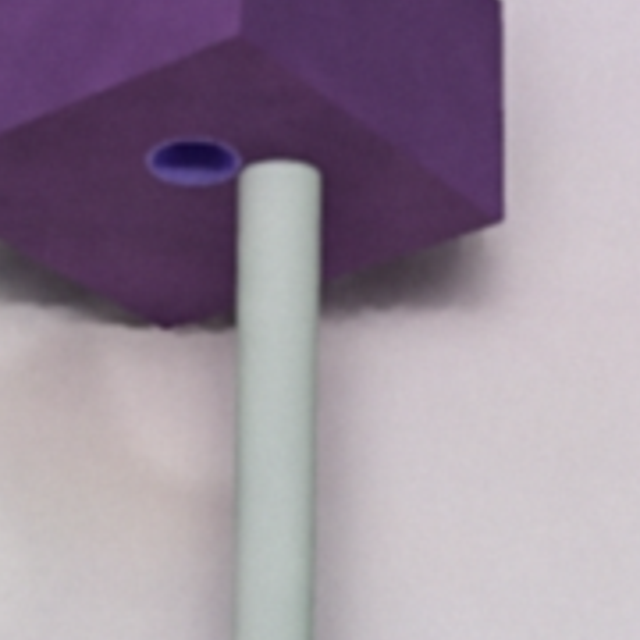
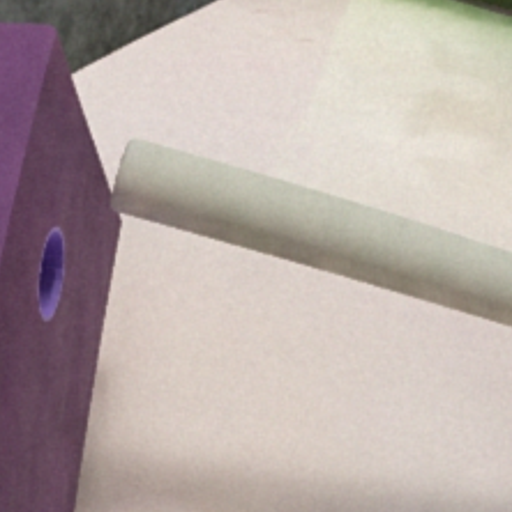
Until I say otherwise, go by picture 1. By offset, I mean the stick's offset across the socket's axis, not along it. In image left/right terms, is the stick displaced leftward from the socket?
No
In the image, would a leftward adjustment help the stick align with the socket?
Yes
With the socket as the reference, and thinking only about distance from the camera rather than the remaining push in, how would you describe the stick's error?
Closer to the camera than the target
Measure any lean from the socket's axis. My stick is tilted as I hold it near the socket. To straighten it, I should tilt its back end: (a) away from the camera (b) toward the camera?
b
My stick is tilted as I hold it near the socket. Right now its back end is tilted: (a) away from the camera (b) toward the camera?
a
